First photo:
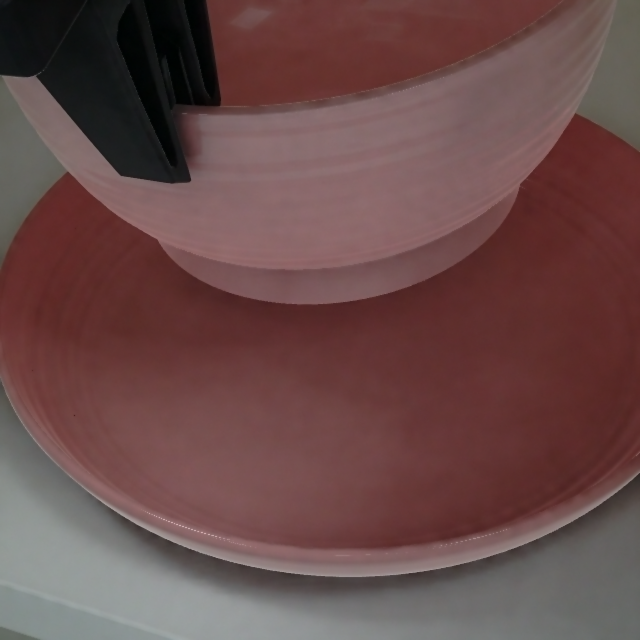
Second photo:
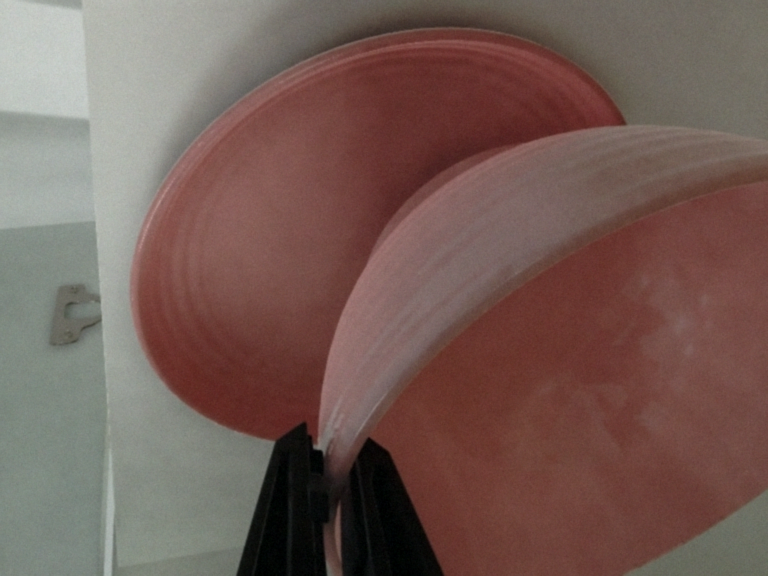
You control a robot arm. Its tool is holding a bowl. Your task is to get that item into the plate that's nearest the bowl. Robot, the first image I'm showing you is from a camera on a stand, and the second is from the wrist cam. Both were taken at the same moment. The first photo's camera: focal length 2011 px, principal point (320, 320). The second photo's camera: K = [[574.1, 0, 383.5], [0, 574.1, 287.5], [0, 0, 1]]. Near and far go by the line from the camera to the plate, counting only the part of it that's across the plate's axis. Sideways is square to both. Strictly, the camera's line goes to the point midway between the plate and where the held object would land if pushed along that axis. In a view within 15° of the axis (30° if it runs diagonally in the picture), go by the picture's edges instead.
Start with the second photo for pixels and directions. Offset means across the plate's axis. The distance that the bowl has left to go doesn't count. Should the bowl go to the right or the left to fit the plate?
It should go to the left.

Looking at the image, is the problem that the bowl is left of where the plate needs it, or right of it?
It's right of it.

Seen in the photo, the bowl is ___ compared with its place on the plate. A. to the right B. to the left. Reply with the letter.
A

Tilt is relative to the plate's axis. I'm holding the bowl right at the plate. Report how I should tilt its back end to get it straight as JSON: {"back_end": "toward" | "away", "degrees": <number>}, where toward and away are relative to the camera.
{"back_end": "away", "degrees": 5}
